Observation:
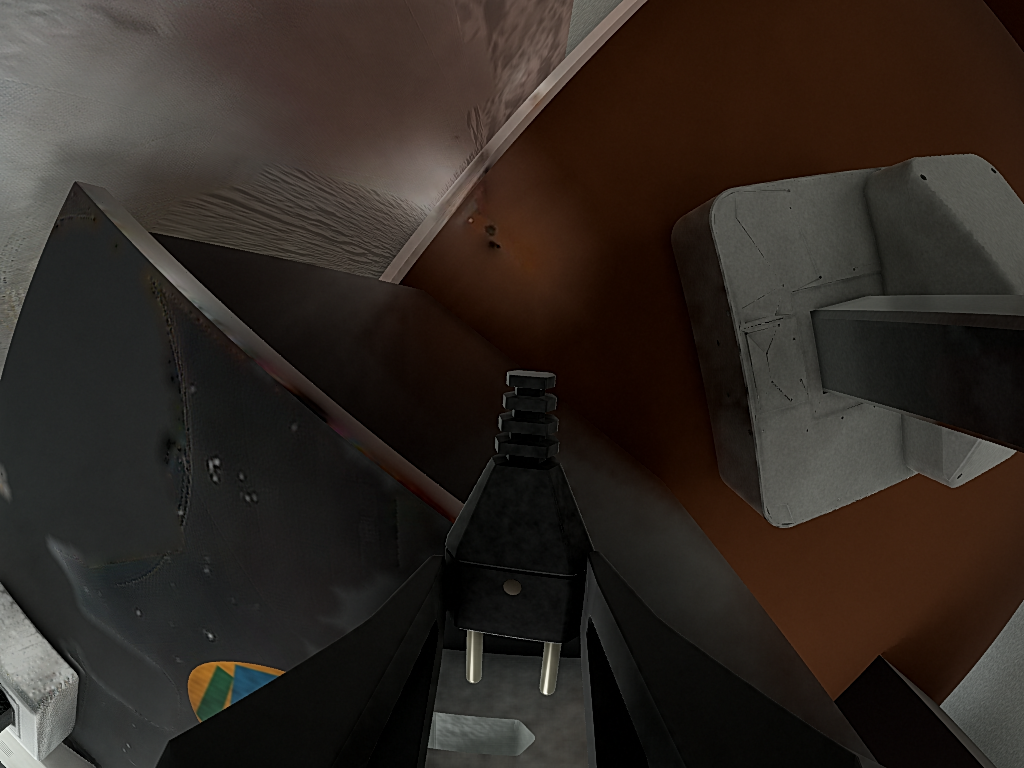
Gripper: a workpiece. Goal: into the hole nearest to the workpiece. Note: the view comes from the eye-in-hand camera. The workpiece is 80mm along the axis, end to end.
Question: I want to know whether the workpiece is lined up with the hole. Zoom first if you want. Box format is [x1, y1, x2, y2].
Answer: [300, 198, 870, 768]
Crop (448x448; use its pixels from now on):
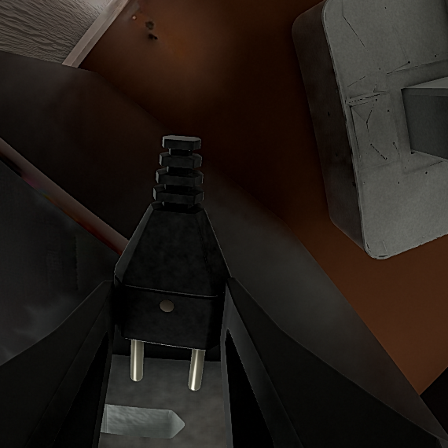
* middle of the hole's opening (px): x=135, y=421
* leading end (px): x=164, y=385
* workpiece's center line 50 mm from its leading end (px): x=174, y=247
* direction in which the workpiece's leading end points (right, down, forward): [-0.06, 0.99, 0.13]
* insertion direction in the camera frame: [-0.07, 0.99, 0.13]
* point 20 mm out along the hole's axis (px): x=137, y=382
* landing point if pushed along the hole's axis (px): x=160, y=428
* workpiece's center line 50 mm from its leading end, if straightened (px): x=177, y=247

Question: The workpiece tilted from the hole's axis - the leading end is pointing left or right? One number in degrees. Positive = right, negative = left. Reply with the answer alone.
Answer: 1

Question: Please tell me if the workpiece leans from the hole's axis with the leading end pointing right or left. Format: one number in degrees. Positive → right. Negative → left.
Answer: 1

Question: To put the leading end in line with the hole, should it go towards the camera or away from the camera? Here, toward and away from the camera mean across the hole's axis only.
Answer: away
